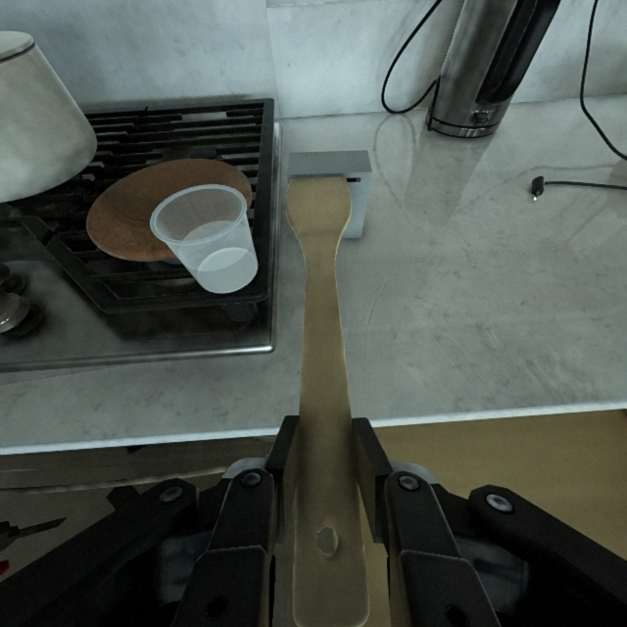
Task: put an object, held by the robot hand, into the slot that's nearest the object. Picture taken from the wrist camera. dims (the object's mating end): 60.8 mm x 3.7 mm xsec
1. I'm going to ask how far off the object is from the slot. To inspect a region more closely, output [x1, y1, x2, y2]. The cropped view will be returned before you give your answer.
[180, 140, 430, 390]
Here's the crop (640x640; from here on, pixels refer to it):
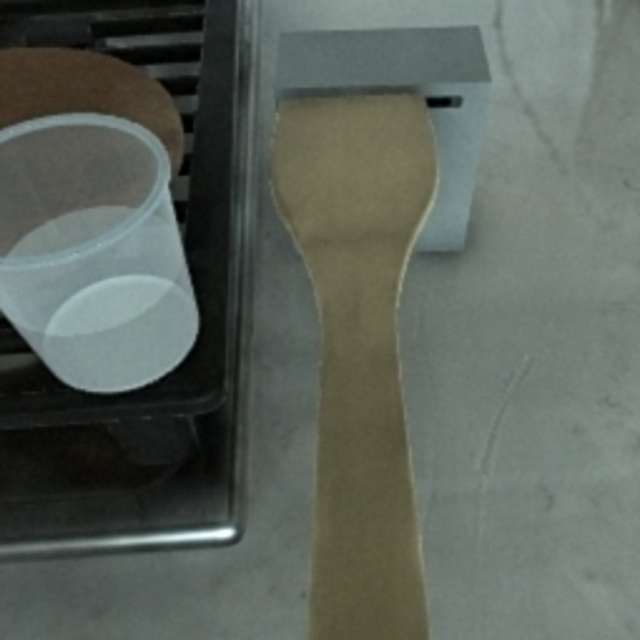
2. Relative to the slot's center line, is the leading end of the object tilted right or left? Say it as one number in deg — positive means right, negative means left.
-1.0
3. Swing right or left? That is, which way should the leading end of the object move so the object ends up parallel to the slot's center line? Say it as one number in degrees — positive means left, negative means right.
-1.0
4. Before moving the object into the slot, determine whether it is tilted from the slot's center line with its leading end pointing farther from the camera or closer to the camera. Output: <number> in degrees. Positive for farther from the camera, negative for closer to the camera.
4.3
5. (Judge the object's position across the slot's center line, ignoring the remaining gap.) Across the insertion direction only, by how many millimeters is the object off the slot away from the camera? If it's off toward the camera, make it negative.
-3 mm
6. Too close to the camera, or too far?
Too close.
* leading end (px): (351, 98)
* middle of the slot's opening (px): (377, 104)
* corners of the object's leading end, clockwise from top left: (284, 98), (418, 91), (417, 99), (285, 105)
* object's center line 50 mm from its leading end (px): (353, 164)
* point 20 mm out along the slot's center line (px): (378, 132)
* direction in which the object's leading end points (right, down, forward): [-0.01, -0.81, 0.59]
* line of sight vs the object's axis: 24.4 degrees
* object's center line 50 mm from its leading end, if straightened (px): (351, 173)
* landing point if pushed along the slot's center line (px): (351, 98)
